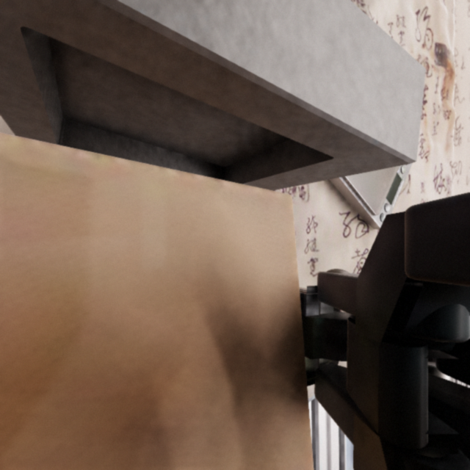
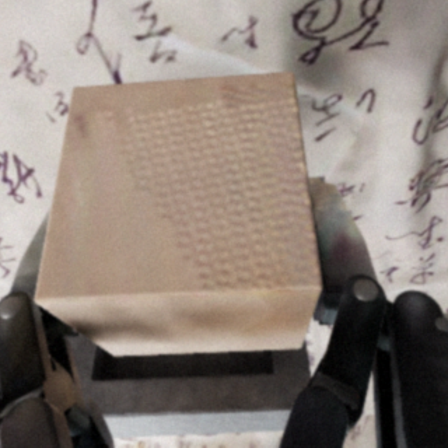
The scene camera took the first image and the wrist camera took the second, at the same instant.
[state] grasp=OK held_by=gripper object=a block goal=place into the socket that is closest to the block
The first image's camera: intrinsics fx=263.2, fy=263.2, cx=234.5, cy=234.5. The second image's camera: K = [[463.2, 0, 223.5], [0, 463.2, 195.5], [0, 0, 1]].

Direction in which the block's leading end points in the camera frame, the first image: [-0.03, -0.98, 0.20]
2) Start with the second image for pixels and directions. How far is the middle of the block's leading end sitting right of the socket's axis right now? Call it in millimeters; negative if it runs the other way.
8
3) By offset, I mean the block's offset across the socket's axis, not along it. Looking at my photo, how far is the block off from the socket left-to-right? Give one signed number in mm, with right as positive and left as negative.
+8 mm
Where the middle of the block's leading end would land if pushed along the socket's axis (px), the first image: (145, 144)
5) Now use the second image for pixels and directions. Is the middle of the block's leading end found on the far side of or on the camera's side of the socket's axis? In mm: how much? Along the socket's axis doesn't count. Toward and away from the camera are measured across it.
0 mm
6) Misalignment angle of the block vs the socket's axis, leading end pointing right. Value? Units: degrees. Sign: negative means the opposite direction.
5
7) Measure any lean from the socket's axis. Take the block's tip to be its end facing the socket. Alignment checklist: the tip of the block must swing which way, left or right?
left
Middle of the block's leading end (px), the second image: (206, 263)
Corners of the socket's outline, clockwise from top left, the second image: (113, 232), (261, 227), (277, 373), (90, 381)
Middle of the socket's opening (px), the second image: (186, 295)
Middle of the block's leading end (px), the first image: (135, 210)
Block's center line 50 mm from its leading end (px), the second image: (184, 191)
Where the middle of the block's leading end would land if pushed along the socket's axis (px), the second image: (208, 291)
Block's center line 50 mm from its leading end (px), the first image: (126, 415)
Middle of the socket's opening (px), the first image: (176, 152)
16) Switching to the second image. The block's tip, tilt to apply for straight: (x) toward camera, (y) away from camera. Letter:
x
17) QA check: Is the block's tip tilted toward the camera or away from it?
The tip is tilted 12° away from the camera.
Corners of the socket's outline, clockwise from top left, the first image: (18, 23), (335, 158), (221, 189), (58, 147)
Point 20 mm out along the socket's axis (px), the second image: (181, 265)
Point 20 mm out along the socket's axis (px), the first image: (166, 221)
